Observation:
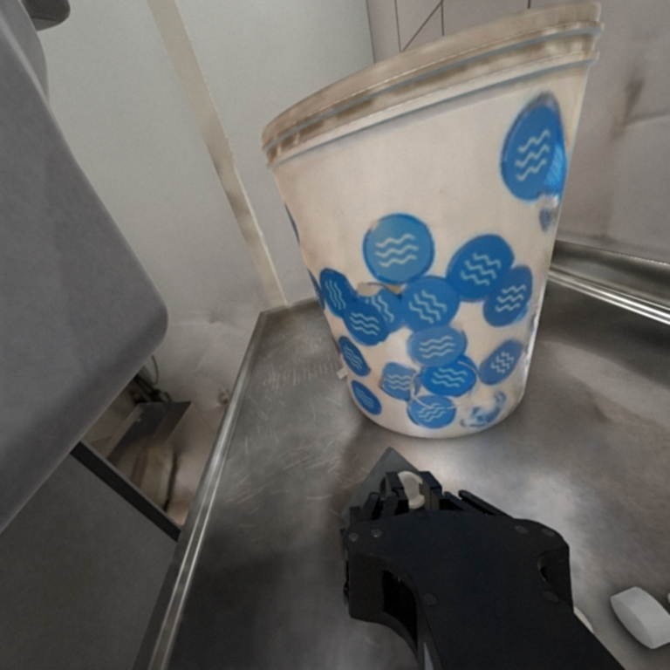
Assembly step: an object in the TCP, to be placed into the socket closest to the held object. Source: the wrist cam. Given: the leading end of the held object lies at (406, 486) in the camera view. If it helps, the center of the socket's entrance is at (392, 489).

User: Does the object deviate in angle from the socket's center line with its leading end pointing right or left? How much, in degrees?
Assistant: Right, 1 degree
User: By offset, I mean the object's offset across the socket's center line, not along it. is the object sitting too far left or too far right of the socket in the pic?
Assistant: too far right
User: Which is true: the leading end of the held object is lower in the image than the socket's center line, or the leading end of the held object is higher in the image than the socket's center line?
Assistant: Higher
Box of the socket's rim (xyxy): [379, 474, 406, 504]
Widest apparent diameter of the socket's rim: 31 px
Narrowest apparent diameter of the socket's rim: 27 px
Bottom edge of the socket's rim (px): (393, 505)
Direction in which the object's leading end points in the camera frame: [0.01, 0.35, 0.94]
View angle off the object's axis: 15 degrees
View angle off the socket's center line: 15 degrees
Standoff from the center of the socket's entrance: 14.2 mm
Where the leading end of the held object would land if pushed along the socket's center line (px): (401, 482)
